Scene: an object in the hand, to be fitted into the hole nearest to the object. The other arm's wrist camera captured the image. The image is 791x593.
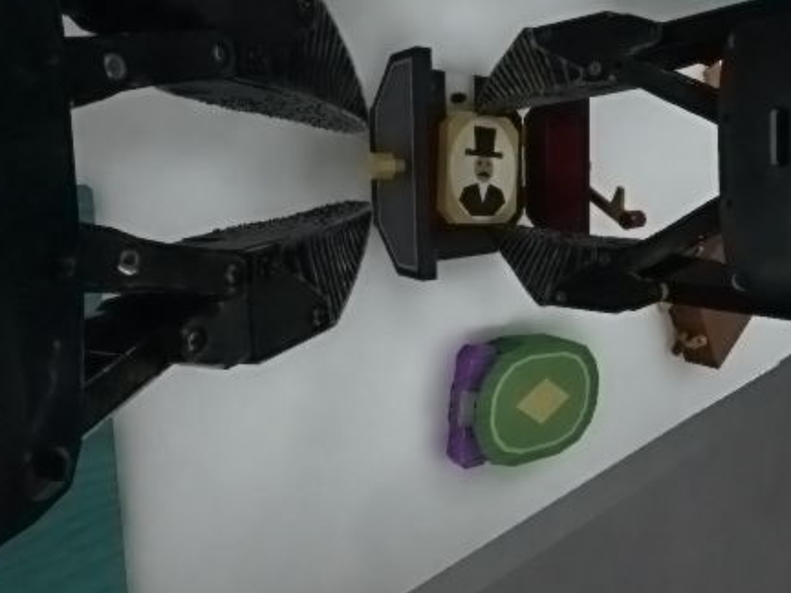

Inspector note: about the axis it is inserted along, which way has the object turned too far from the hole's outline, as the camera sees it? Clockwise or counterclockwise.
clockwise

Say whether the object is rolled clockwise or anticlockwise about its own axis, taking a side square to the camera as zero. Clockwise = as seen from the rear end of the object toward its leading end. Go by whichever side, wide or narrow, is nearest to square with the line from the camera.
clockwise

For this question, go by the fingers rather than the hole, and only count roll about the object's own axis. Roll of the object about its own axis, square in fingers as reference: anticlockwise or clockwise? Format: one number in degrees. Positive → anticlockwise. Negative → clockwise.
-5.8
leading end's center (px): [474, 169]
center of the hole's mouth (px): [462, 175]
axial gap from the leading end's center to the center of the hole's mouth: 8 mm
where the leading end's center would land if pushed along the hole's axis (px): [463, 169]
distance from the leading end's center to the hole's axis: 2 mm
